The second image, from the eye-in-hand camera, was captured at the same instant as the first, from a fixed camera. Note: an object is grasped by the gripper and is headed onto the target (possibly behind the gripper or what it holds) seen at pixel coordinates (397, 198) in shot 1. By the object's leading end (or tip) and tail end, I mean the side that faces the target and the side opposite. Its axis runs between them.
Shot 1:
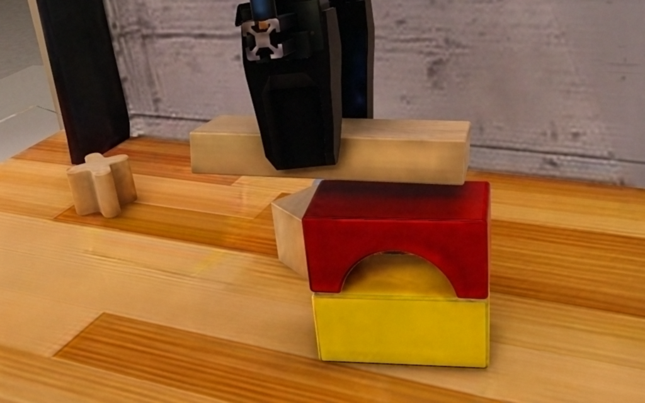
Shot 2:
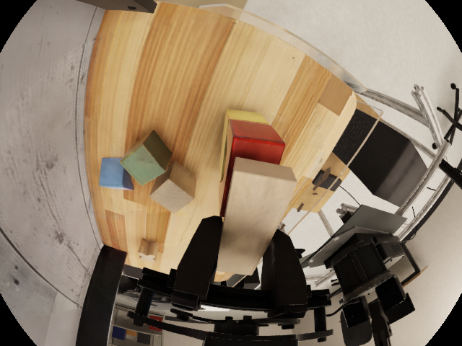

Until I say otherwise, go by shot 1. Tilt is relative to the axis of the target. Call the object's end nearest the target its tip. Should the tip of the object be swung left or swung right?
It should be swung right.

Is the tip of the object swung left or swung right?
It's swung left.

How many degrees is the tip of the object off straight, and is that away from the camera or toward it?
9.5°, toward the camera

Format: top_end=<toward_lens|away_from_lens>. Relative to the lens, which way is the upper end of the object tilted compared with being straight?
top_end=away_from_lens

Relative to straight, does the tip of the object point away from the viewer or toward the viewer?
toward

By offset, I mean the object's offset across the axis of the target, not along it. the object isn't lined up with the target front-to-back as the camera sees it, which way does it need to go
forward, toward the camera

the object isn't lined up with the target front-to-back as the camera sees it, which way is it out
back, away from the camera

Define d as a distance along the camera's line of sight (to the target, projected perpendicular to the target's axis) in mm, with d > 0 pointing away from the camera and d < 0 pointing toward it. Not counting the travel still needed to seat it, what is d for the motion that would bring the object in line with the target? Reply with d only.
-3.6

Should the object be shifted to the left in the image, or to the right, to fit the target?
It should be shifted to the right.

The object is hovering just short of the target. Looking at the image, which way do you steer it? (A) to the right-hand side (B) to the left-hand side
A

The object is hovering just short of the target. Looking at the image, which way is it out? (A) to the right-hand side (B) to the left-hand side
B
